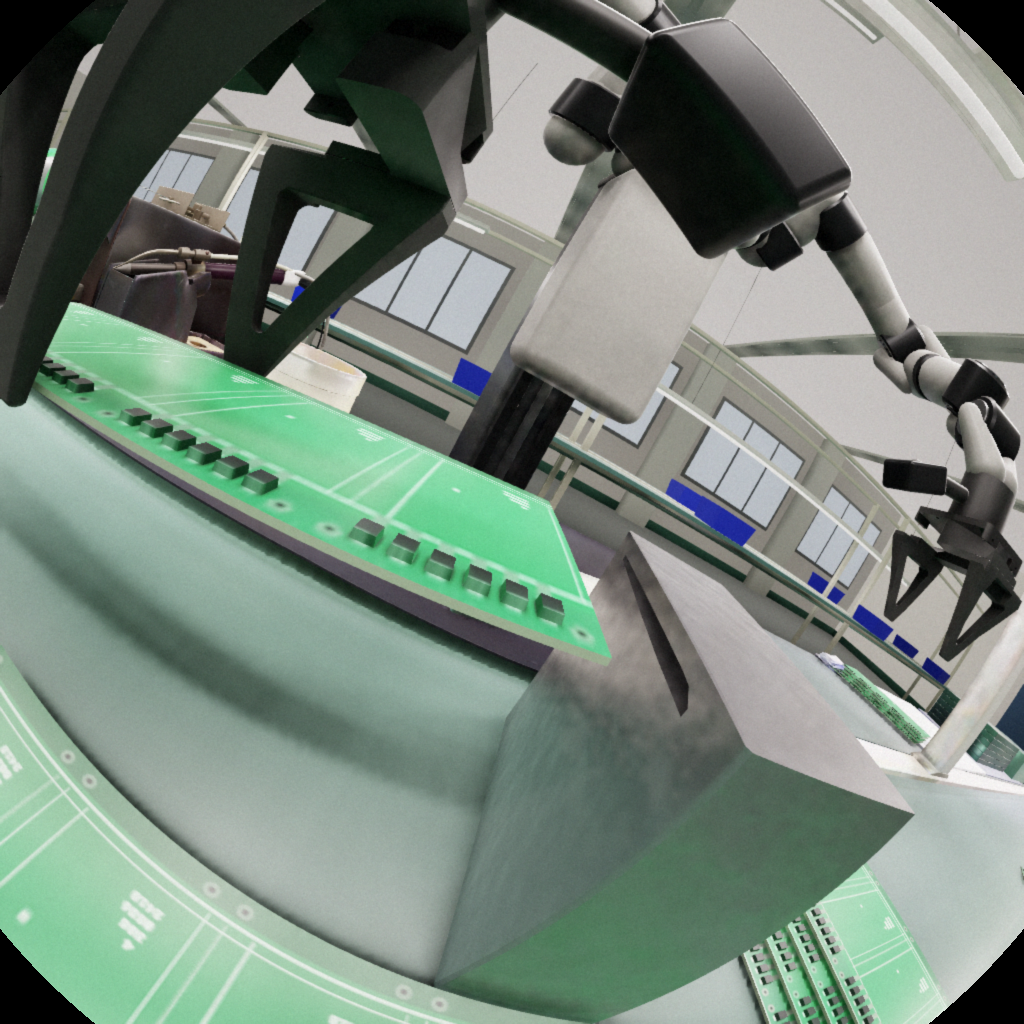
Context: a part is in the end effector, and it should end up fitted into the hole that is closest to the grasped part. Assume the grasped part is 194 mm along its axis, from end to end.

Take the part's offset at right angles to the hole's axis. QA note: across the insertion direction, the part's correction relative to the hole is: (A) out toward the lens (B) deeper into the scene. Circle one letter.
B
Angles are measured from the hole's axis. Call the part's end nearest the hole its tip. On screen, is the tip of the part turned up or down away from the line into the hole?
up
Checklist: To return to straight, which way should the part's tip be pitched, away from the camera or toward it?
The tip should be pitched 8° toward the camera.
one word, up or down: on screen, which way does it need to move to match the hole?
down
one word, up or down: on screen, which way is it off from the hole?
up
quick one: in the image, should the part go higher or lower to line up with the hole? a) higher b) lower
b
